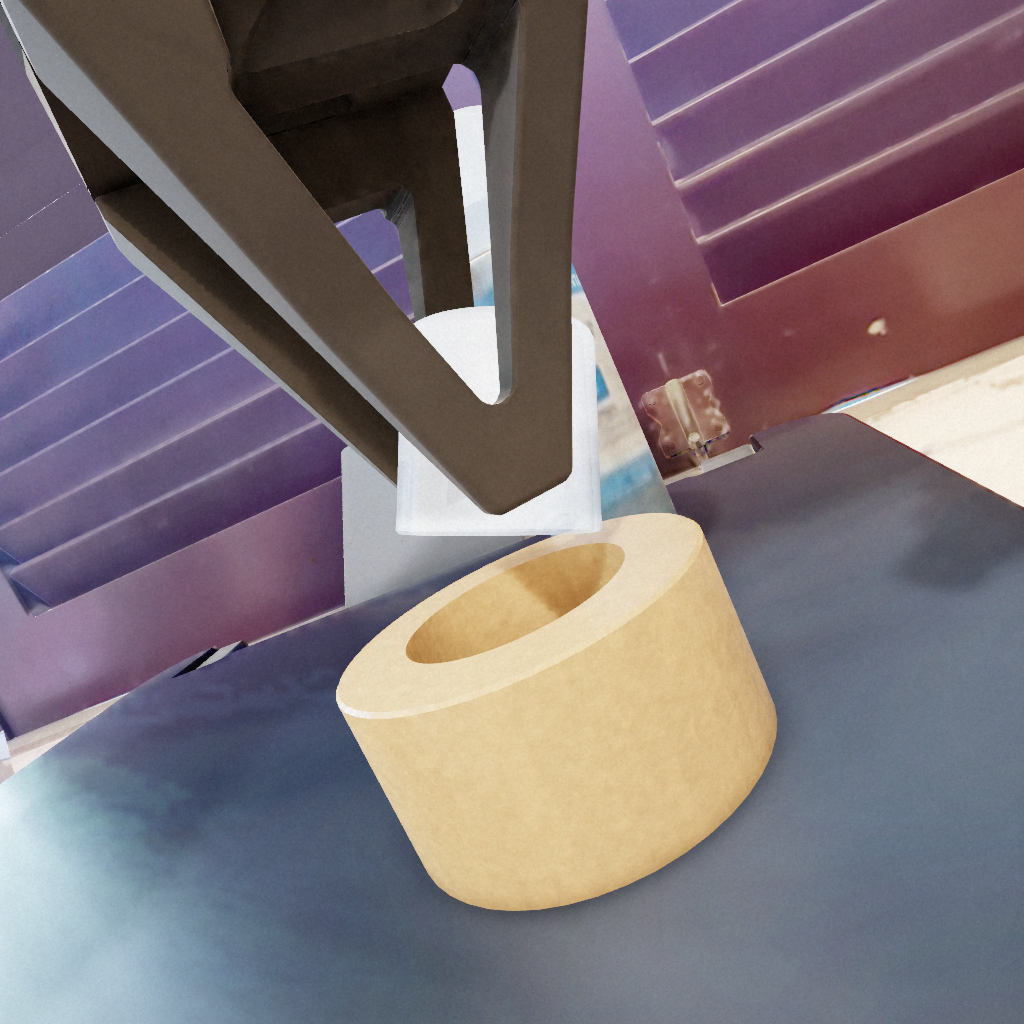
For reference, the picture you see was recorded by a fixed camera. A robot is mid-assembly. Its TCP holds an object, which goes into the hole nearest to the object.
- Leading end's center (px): [499, 531]
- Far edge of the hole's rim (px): [502, 572]
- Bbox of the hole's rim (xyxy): [406, 542, 624, 663]
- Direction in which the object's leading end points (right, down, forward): [0.01, 1.00, 0.01]
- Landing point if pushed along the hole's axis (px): [522, 581]
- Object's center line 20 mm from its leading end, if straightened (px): [450, 426]
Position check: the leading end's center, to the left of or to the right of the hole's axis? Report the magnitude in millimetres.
2.5 mm right
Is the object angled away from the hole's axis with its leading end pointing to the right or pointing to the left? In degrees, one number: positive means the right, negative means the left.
-24
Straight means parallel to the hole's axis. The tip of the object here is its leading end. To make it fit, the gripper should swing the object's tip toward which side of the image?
Right
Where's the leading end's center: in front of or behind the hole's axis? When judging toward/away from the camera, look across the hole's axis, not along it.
Behind
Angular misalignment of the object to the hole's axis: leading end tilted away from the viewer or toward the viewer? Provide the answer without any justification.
Toward
